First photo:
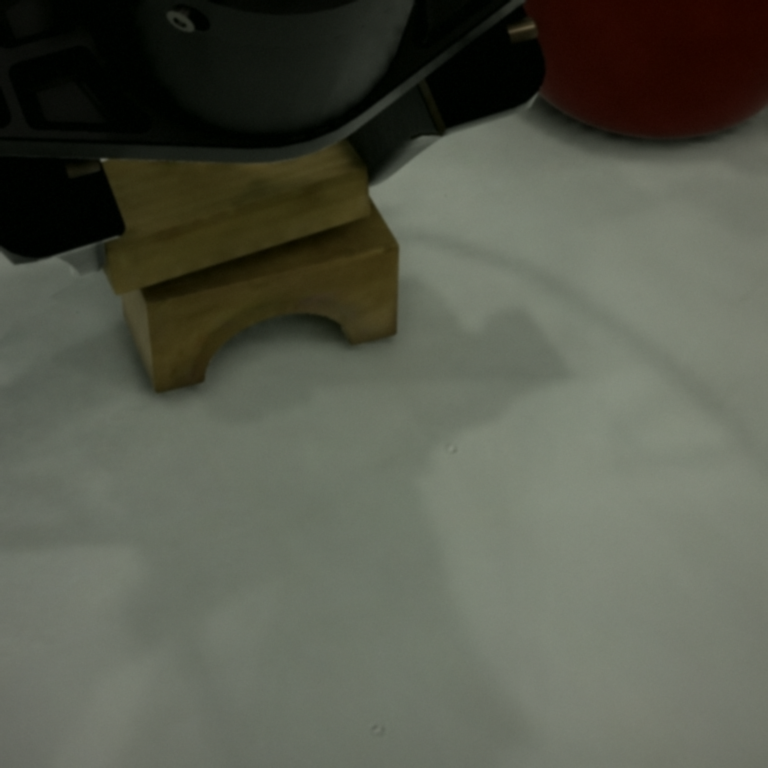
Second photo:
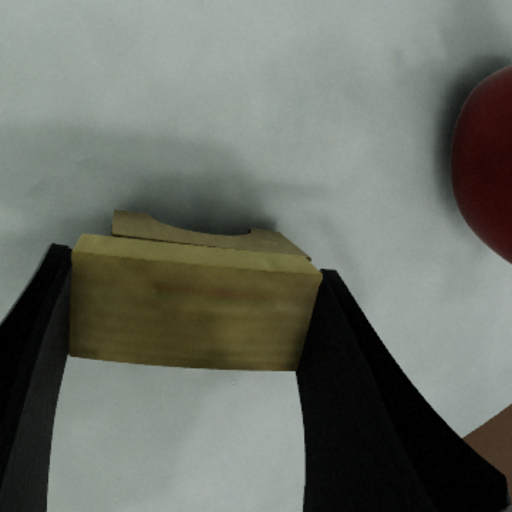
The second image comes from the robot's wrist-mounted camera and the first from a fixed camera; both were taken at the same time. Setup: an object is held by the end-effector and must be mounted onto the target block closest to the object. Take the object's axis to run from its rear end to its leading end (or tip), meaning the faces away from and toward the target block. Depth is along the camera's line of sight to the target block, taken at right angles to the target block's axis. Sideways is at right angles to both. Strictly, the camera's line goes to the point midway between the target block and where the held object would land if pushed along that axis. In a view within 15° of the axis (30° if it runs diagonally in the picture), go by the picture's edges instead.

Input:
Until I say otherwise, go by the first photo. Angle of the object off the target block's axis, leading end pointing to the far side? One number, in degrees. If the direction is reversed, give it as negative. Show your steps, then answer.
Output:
Leading end at [224, 218]
10 mm back along its center line: [219, 183]
If it were straight, that would be at [222, 183]
The difference has a component of 0.5 px to the near side
At about 2.77 px/mm, that's 0.5 / 2.77 = 0.2 mm
Its rear end leans asin(0.2 / 10) = 1° that way, so its leading end points to the far side
Answer: +1
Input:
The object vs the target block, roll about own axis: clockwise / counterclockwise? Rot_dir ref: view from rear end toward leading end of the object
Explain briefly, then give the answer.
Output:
Across its leading end, its midline runs from [96, 258] to [347, 180]
Matched to the target block, that would run from [94, 254] to [349, 183]
So it's rolled about 3° counterclockwise
Answer: counterclockwise
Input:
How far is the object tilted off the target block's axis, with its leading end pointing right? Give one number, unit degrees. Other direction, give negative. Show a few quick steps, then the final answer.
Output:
Leading end at [224, 218]
10 mm back along its center line: [219, 183]
If it were straight, that would be at [222, 183]
The difference has a component of 3.0 px left
At about 4.53 px/mm, that's 3.0 / 4.53 = 0.7 mm
Its rear end leans asin(0.7 / 10) = 4° that way, so its leading end points right
Answer: +4
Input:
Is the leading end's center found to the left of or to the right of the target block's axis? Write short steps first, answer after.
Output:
Leading end at [224, 218], target block at [255, 234]
Gap along the axis ≈ 5.3 mm
Pushed straight on, it lands at [225, 236]
Its miss has a component of 30.6 px left
Scale that way ≈ 4.41 px/mm
Offset = 30.6 / 4.41 = 6.9 mm
Answer: left
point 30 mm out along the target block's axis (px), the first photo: [251, 127]
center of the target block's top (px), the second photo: [208, 294]
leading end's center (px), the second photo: [189, 295]
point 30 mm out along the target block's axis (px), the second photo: [235, 351]
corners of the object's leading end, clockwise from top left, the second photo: [81, 232], [304, 255], [282, 344], [77, 329]
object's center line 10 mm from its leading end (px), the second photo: [193, 311]
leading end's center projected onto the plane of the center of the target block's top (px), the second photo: [186, 286]
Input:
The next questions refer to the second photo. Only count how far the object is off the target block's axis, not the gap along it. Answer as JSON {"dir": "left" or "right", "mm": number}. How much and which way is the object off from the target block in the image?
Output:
{"dir": "left", "mm": 4.9}
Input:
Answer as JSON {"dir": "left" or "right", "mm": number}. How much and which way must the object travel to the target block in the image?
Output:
{"dir": "right", "mm": 4.9}
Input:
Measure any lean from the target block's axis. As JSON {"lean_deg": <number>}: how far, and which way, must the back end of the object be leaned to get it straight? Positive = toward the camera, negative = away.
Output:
{"lean_deg": -2}
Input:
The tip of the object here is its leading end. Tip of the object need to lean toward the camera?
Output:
Yes
